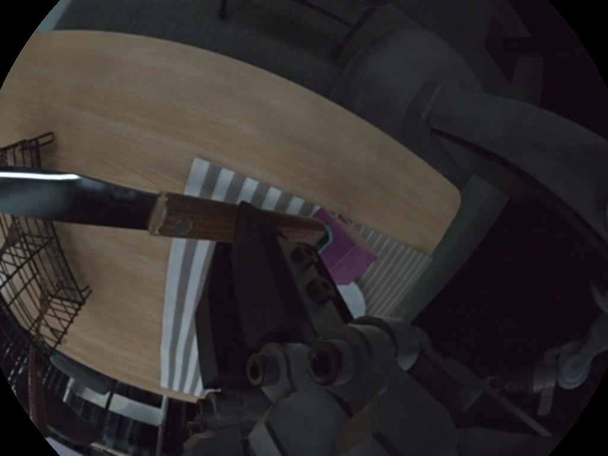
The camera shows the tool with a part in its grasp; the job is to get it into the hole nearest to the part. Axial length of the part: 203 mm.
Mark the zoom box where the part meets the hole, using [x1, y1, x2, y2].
[260, 170, 360, 270]
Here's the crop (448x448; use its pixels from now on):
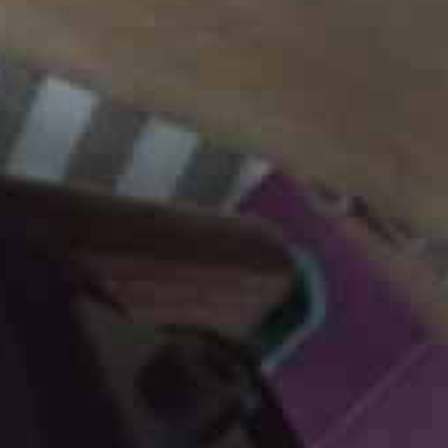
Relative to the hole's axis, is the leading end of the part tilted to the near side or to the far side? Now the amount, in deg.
4° to the far side
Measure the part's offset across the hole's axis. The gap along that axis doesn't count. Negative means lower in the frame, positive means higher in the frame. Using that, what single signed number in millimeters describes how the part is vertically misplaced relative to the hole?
+4 mm
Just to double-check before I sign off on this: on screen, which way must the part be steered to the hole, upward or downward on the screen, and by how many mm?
Downward, 4 mm
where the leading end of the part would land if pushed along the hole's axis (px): (253, 288)
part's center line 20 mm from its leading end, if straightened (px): (164, 248)
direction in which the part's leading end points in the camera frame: [0.52, 0.08, 0.85]
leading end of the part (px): (243, 283)
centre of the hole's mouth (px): (247, 320)
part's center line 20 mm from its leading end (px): (164, 273)
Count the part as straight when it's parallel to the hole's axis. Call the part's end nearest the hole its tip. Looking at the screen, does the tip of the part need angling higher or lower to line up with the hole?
Lower
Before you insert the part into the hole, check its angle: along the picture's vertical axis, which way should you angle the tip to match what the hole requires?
Down
